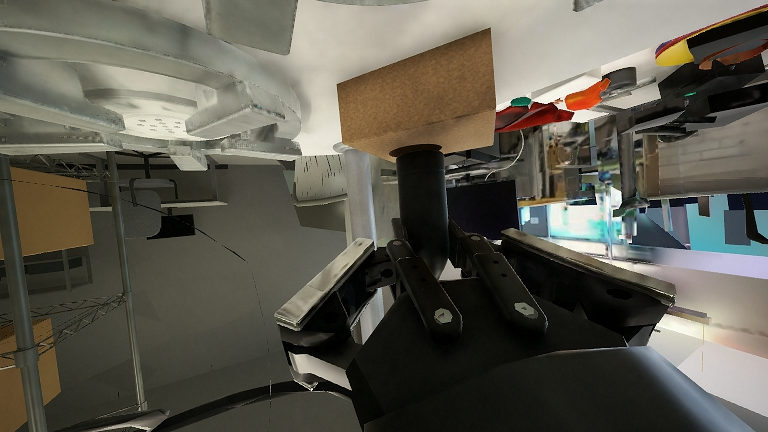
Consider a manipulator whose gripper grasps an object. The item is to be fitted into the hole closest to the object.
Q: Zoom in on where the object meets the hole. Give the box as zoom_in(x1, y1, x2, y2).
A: zoom_in(330, 120, 500, 290)
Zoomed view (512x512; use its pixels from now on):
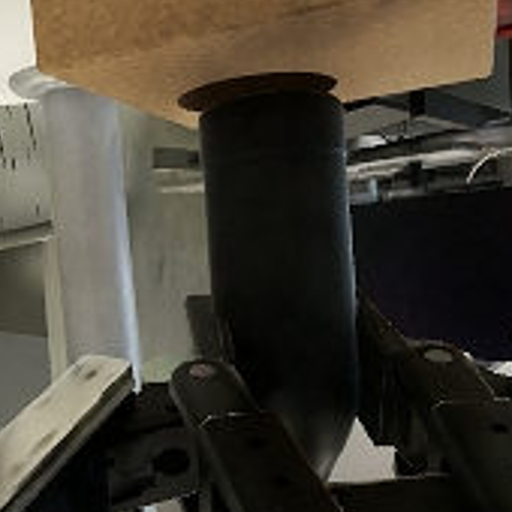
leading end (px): (269, 106)
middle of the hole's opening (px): (255, 94)
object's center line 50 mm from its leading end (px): (284, 332)
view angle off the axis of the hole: 78°
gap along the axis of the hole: 2.2 mm
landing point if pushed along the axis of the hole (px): (268, 96)
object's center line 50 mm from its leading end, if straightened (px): (288, 331)
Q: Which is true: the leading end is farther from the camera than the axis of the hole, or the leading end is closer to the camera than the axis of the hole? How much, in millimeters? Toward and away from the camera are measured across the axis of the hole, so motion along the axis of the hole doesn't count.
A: Hard to tell from this view: probably between 2.0 mm closer and 11.0 mm farther. I'd look again from closer, or from another side.
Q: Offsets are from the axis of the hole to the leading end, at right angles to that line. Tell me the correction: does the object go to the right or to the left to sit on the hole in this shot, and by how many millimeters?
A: To the left, 2.6 millimeters
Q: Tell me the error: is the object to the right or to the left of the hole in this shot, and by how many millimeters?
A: To the right, 2.6 millimeters
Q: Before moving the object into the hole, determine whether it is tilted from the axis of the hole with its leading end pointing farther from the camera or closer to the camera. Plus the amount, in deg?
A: farther, 1°
